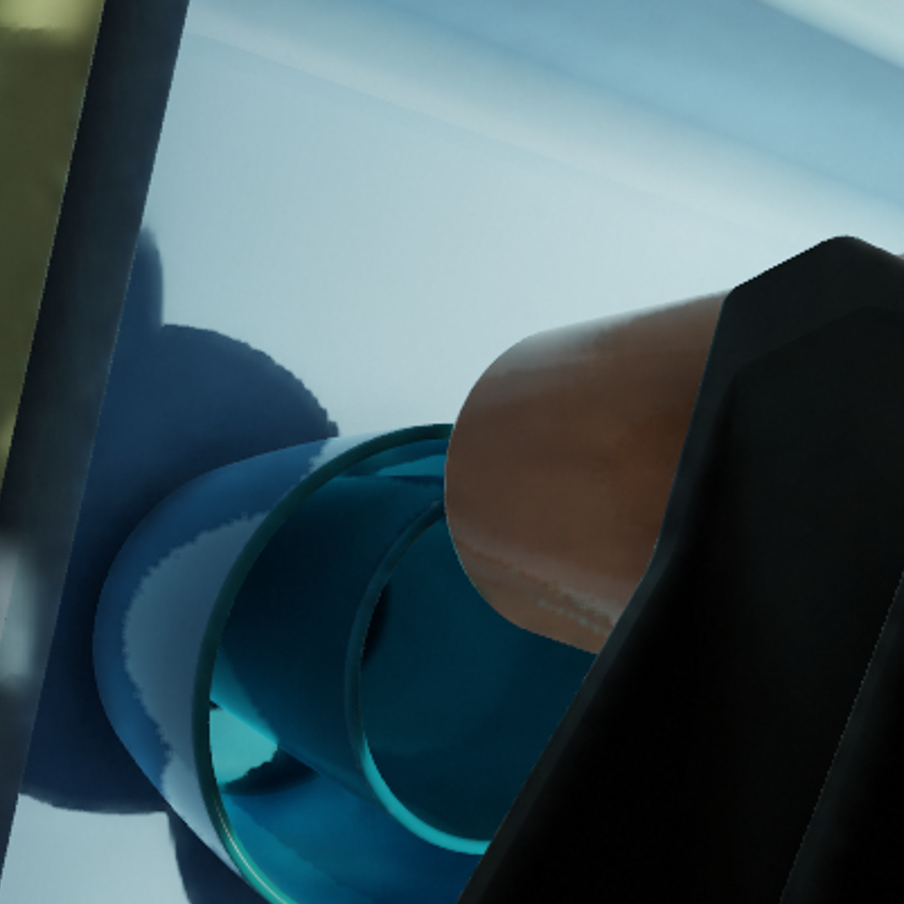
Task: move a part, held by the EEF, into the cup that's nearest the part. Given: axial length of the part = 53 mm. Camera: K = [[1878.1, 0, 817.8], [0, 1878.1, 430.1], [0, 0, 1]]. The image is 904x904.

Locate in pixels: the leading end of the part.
[567, 481]
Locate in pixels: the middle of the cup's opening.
[519, 664]
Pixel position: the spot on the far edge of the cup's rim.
[652, 687]
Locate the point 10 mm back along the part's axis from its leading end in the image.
[634, 484]
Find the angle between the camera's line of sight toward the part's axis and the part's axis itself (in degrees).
38.7°
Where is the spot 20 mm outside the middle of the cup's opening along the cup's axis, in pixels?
[636, 697]
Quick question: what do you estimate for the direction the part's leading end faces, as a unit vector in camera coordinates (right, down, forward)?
[-0.72, -0.01, 0.69]
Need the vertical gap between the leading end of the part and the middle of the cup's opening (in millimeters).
16.0 mm
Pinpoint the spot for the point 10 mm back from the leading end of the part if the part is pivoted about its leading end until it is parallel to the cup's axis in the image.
[631, 491]
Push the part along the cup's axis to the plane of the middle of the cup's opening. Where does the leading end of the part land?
[475, 467]
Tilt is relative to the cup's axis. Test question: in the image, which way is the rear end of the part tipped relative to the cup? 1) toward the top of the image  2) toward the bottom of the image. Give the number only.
1
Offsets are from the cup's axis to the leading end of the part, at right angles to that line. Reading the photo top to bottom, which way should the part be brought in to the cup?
Toward the bottom
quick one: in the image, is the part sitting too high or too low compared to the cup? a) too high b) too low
a
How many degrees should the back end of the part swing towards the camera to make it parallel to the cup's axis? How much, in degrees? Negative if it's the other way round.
+1.2
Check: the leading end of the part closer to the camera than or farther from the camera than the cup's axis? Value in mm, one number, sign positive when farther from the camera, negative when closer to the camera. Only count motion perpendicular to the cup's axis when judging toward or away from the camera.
-11.2
